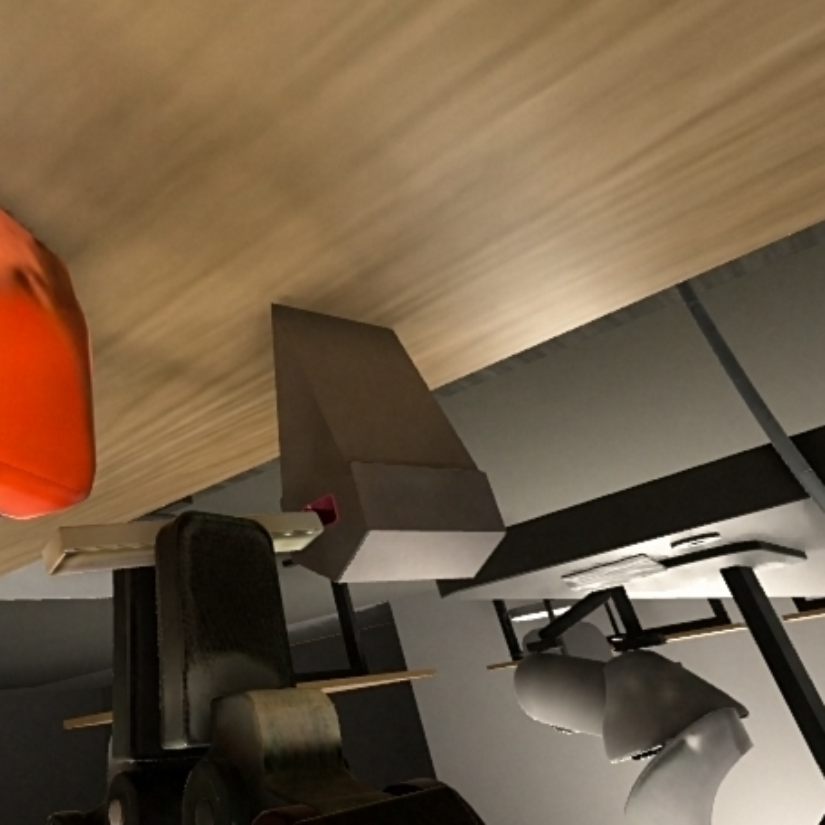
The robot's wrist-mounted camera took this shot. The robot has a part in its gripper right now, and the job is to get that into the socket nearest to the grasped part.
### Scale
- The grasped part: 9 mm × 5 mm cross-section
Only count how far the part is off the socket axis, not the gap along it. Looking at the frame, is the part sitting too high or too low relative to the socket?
Too low
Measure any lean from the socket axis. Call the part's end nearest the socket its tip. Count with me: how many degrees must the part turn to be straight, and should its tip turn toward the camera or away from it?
4 degrees, toward the camera.
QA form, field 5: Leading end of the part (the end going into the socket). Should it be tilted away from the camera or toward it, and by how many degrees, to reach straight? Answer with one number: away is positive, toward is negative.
-4°
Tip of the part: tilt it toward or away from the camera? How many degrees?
Toward, 4°
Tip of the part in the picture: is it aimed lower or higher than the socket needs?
higher
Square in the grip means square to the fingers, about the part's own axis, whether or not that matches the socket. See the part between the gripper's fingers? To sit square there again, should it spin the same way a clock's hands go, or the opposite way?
It should spin the same way as a clock's hands, by 12°.
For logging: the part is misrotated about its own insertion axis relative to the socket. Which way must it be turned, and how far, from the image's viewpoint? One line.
clockwise 13 degrees
